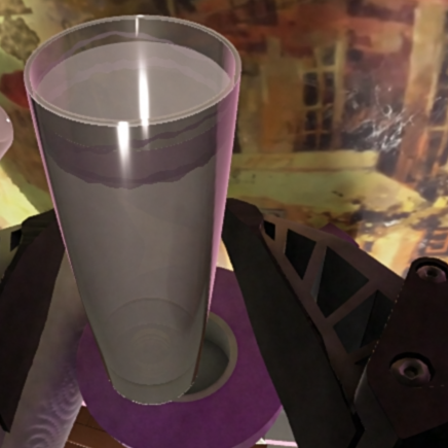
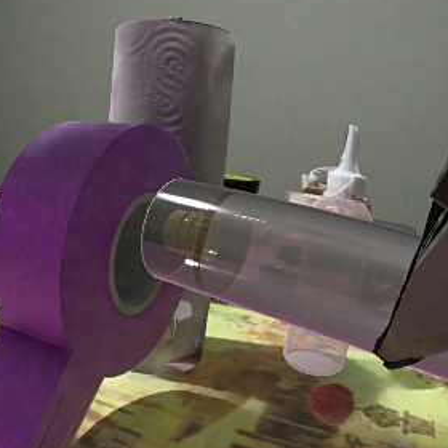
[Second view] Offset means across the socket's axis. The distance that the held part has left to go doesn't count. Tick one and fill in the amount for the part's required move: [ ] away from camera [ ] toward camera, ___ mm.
Toward camera, 8.7 mm

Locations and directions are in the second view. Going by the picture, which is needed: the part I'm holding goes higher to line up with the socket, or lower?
lower

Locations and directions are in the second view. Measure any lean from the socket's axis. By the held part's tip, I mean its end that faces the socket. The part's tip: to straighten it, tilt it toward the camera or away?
Toward, by 7°.

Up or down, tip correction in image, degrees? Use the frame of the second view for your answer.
Down 4°
